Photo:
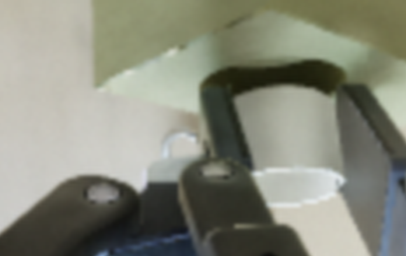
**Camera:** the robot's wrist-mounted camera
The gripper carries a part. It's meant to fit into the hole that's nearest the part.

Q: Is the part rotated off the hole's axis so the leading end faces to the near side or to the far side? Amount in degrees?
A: Far side, 6°
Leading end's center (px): [275, 108]
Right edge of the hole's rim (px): [347, 77]
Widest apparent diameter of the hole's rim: 148 px
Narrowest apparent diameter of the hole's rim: 49 px
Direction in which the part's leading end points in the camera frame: [-0.02, -0.88, 0.48]
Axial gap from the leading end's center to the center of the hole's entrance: 3.2 mm
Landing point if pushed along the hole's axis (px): [273, 95]
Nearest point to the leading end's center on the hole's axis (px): [273, 98]
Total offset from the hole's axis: 7.3 mm
